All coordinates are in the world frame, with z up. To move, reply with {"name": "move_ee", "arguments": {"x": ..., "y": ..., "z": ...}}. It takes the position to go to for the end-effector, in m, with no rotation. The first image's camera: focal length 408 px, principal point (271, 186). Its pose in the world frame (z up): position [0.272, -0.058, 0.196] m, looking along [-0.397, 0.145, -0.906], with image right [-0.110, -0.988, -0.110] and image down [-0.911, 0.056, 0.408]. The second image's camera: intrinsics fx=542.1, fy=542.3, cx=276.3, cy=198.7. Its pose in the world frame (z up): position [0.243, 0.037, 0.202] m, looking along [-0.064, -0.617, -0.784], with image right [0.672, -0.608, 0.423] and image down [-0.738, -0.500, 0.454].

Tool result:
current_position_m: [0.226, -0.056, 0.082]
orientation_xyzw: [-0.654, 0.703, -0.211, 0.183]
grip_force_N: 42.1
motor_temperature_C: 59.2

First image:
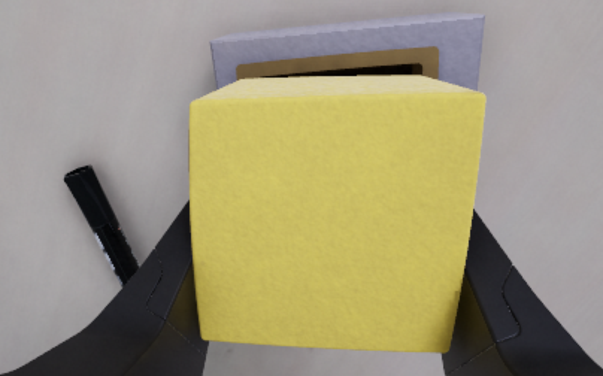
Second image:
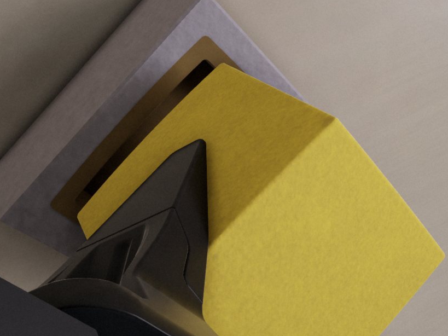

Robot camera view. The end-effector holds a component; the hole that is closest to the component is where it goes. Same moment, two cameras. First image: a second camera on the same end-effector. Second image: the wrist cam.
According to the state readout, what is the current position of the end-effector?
[0.226, -0.056, 0.082]

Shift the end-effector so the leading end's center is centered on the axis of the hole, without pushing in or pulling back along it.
{"name": "move_ee", "arguments": {"x": 0.225, "y": -0.060, "z": 0.082}}

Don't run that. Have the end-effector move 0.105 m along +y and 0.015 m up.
{"name": "move_ee", "arguments": {"x": 0.226, "y": 0.049, "z": 0.097}}
